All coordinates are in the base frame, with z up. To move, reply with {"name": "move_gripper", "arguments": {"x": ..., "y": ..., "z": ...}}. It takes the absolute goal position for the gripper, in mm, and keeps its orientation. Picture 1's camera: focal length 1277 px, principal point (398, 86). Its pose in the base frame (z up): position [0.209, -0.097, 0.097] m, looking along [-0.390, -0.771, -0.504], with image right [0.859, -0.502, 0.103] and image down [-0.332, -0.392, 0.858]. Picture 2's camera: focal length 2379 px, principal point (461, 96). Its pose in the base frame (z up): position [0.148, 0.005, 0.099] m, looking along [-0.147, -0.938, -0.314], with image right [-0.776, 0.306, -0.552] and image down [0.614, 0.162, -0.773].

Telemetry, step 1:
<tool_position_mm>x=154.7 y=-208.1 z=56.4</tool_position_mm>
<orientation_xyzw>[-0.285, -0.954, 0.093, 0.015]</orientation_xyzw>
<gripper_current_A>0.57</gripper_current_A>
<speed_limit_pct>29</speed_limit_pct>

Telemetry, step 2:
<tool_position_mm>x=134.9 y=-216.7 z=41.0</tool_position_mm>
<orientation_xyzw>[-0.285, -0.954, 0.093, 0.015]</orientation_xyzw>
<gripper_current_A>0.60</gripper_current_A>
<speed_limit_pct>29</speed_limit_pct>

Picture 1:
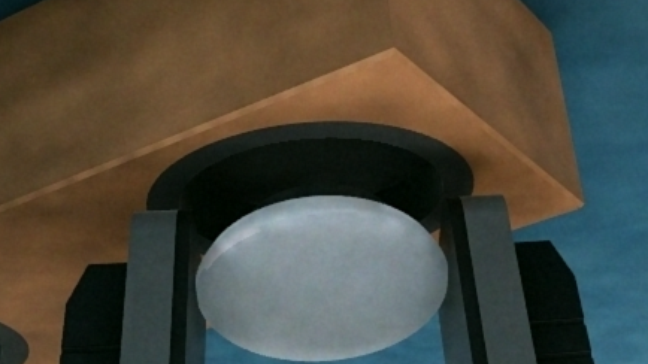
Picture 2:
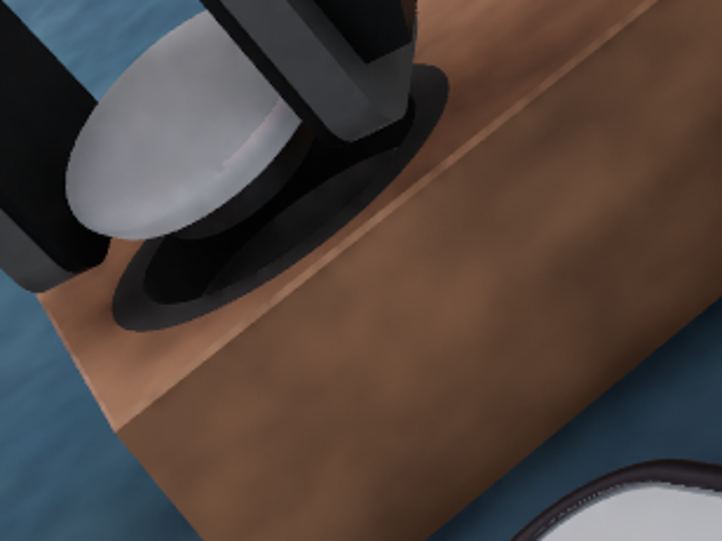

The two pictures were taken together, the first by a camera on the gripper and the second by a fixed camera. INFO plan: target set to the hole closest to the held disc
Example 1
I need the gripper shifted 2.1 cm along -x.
{"name": "move_gripper", "arguments": {"x": 113.9, "y": -216.7, "z": 41.0}}
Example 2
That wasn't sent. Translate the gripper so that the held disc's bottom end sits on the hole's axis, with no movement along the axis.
{"name": "move_gripper", "arguments": {"x": 133.5, "y": -217.8, "z": 41.0}}
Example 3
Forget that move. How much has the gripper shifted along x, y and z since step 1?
x=-19.8 y=-8.6 z=-15.4
